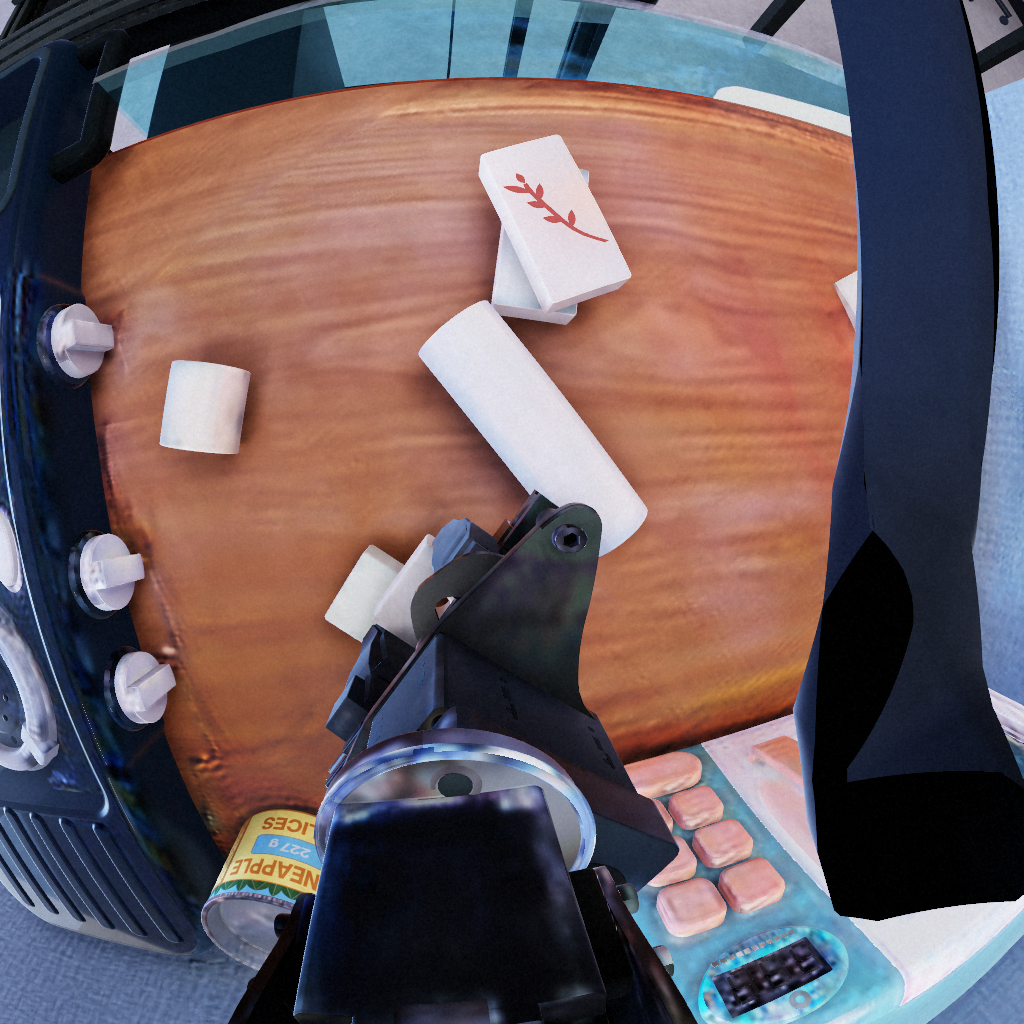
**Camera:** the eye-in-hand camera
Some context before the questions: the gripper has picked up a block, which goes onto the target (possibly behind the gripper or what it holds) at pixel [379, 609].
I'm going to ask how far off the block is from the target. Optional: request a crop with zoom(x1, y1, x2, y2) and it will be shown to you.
zoom(280, 410, 670, 800)
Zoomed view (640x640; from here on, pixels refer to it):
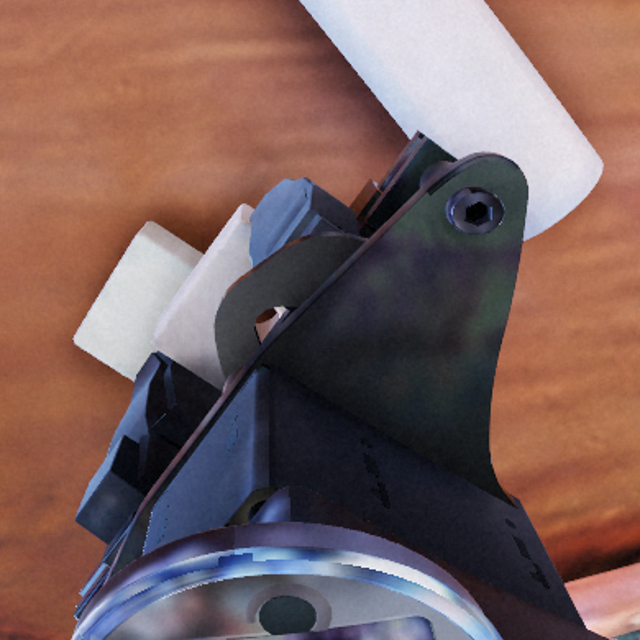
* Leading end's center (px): (257, 301)
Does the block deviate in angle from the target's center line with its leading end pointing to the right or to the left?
Left
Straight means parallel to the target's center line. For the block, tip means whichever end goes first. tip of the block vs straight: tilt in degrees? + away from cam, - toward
-3°
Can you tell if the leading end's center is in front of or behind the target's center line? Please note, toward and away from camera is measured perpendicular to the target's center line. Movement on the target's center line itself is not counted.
In front
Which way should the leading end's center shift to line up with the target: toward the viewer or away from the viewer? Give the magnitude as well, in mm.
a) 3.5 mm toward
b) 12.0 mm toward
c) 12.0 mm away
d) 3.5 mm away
c
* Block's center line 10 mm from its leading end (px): (257, 318)
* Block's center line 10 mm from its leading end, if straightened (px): (256, 315)
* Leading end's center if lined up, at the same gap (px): (161, 329)
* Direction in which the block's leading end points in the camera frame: [-0.13, -0.18, 0.98]
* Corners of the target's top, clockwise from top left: (138, 230), (260, 308), (187, 416), (69, 342)
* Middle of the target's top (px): (162, 326)
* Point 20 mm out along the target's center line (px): (148, 358)
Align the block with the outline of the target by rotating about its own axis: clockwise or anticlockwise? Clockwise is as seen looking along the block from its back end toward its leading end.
Anticlockwise
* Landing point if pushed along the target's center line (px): (258, 298)
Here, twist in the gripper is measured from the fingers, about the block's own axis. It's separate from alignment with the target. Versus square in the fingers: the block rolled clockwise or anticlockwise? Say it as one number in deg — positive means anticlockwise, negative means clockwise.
-1
